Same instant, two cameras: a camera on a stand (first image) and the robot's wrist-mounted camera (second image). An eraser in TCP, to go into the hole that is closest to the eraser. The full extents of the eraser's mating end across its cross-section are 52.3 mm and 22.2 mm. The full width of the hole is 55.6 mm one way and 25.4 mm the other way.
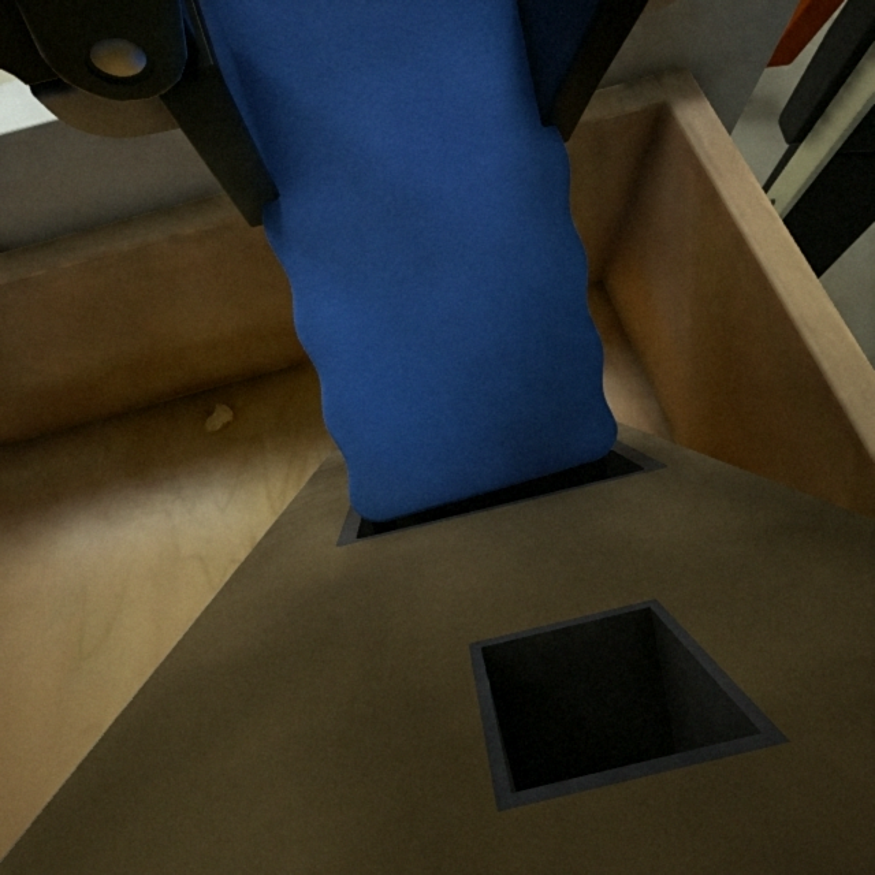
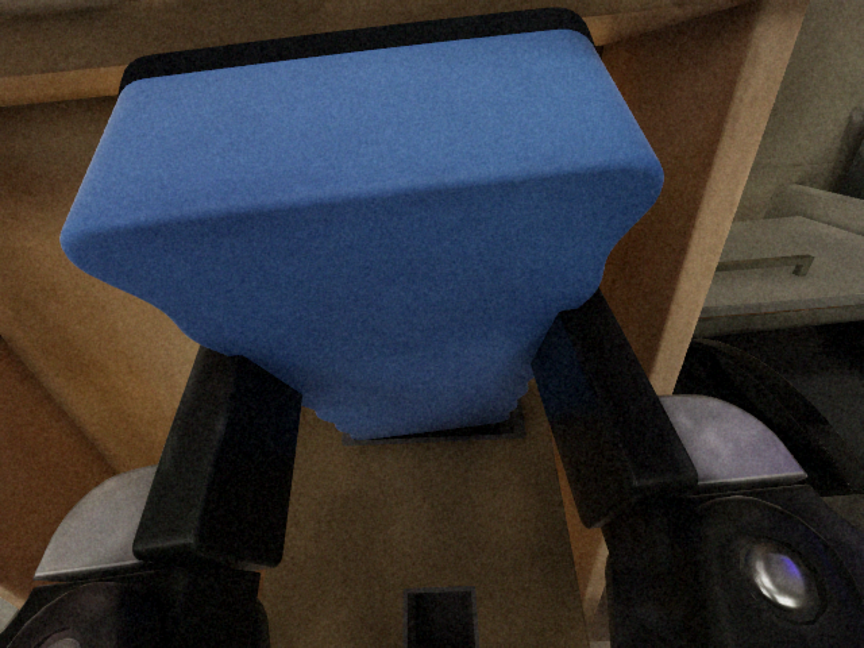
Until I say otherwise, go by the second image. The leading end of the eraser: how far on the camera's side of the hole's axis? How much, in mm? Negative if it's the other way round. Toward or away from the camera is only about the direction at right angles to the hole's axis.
0.2

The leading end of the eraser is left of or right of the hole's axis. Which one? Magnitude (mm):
1.5 mm left

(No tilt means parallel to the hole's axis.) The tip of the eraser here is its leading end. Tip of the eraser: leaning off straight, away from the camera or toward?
Away

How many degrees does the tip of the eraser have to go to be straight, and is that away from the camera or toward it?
2°, toward the camera

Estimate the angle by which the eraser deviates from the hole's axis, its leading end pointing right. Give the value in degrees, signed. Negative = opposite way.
1

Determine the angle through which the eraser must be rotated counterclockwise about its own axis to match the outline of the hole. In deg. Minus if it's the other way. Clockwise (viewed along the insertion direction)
-4

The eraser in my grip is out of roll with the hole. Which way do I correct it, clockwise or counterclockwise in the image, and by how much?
Clockwise, by 4°.
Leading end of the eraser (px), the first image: [481, 478]
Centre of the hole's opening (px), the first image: [491, 486]
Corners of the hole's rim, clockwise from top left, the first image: [366, 499], [600, 443], [648, 469], [352, 540]
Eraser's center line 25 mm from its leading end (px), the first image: [452, 359]
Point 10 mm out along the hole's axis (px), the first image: [480, 439]
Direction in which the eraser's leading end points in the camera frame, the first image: [0.25, 0.94, 0.22]
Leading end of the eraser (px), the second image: [427, 399]
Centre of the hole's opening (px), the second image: [432, 400]
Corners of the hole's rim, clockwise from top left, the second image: [356, 369], [506, 363], [516, 433], [351, 440]
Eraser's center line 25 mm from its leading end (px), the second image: [422, 377]
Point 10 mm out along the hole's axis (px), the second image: [431, 391]
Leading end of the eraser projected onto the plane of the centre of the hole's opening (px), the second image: [428, 401]
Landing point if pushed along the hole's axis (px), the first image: [484, 488]

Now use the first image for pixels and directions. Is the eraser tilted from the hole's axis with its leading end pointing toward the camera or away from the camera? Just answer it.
Away

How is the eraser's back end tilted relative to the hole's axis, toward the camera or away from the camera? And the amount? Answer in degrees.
3 deg toward
